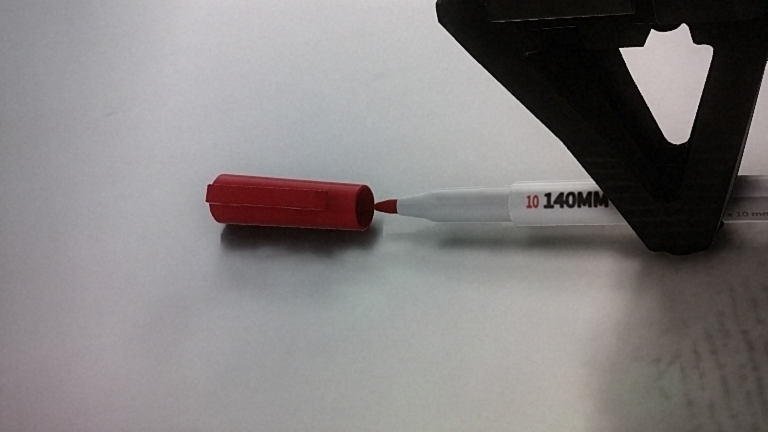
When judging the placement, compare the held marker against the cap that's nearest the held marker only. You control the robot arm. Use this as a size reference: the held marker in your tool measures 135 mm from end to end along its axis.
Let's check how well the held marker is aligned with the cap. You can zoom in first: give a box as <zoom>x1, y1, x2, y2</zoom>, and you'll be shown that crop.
<zoom>310, 140, 460, 290</zoom>
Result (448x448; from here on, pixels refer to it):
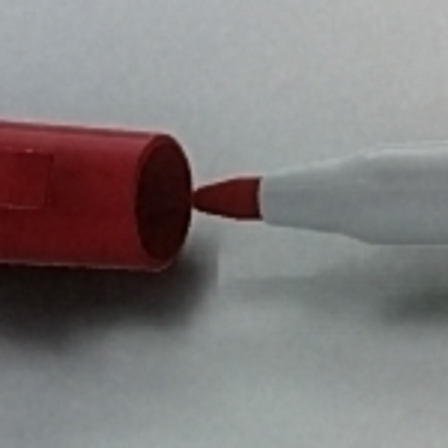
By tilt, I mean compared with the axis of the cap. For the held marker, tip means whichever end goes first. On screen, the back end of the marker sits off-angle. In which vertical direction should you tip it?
Down
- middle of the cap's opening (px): (163, 201)
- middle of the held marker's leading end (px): (191, 199)
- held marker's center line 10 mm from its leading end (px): (309, 197)
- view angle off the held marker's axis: 66°
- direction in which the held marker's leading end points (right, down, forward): [-0.92, 0.02, 0.40]
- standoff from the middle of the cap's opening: 3 mm
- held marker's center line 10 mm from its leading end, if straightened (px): (305, 207)
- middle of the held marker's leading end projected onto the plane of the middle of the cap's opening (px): (162, 197)
